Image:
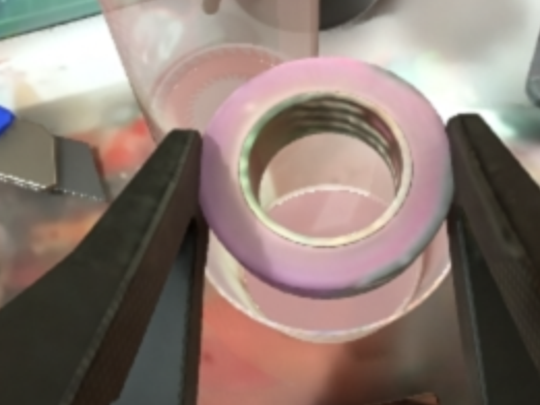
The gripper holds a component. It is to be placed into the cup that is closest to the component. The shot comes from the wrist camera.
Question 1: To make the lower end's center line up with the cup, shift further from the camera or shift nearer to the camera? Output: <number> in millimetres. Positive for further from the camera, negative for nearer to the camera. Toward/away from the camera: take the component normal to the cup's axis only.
-0.3

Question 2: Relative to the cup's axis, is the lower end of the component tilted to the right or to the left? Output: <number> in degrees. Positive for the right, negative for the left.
0.2

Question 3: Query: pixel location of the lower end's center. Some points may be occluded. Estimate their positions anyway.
(327,192)

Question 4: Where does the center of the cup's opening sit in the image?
(326,203)

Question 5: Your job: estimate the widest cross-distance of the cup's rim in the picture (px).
273 px

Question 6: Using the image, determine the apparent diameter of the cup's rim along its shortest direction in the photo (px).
237 px

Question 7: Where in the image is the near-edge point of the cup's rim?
(331,332)

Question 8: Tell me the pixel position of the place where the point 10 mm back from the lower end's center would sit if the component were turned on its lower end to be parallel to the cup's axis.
(326,173)

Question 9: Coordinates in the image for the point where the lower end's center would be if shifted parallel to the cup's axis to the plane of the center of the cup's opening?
(327,201)

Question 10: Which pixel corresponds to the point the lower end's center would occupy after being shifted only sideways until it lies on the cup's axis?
(326,194)
